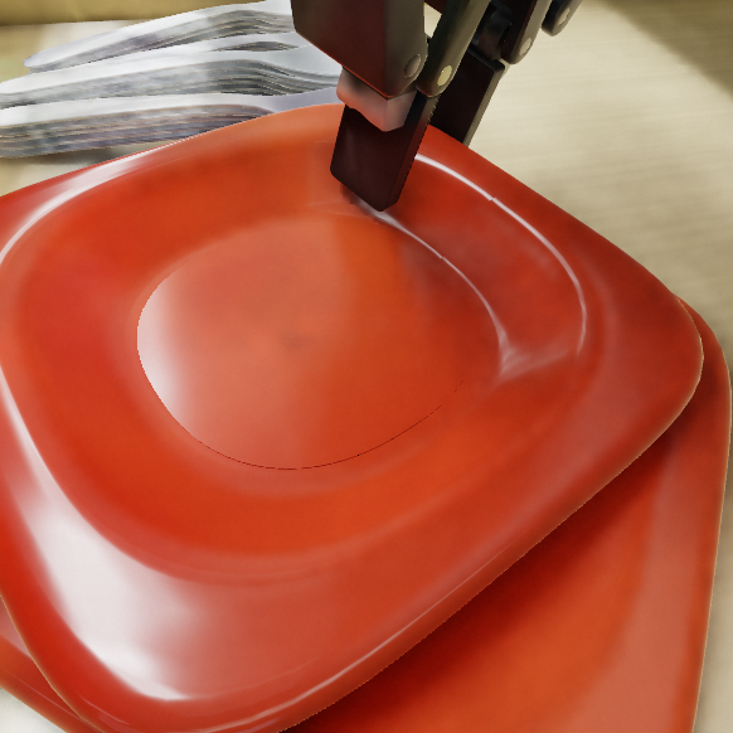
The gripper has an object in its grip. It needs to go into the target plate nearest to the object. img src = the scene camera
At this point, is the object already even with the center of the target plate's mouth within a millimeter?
Yes
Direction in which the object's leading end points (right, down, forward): [-0.06, 0.69, 0.72]
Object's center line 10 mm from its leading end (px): (308, 296)
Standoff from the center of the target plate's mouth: 0.3 mm
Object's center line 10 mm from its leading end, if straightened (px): (308, 296)
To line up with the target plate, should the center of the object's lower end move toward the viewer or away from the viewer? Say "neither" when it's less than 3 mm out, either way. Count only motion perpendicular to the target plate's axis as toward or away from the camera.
Toward
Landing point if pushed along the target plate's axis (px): (310, 326)
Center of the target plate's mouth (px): (368, 388)
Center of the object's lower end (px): (310, 325)
